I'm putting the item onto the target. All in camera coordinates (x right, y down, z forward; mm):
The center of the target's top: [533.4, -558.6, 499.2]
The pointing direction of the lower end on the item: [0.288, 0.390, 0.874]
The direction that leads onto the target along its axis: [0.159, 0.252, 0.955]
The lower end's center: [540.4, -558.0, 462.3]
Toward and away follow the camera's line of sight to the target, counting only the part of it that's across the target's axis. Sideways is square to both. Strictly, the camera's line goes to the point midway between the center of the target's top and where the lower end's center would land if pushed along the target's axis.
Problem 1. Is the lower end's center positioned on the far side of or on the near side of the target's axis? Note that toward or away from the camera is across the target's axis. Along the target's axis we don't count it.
near side
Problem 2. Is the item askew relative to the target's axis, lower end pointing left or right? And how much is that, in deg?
right, 11°
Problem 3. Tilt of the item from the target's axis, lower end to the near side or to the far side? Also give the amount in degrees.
near side, 3°
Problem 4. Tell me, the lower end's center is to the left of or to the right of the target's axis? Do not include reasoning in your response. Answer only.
right
